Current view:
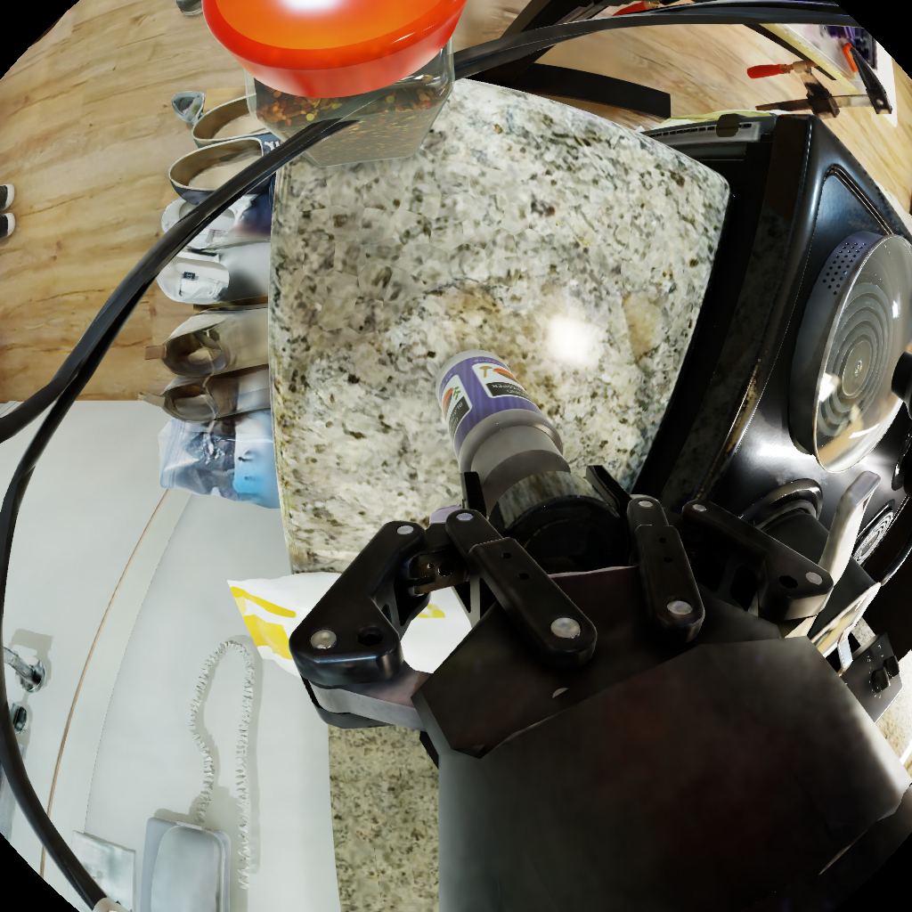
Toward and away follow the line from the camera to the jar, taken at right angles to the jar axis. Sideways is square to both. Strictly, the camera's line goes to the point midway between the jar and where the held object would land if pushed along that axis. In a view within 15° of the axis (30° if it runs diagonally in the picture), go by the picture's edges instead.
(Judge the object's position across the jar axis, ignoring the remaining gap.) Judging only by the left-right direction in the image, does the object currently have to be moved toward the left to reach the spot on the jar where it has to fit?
Yes
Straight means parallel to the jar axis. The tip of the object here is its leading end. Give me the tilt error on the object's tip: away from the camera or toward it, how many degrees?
Away from the camera, 16.9°
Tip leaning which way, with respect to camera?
Away from the camera.
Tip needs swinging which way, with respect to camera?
Toward the camera.
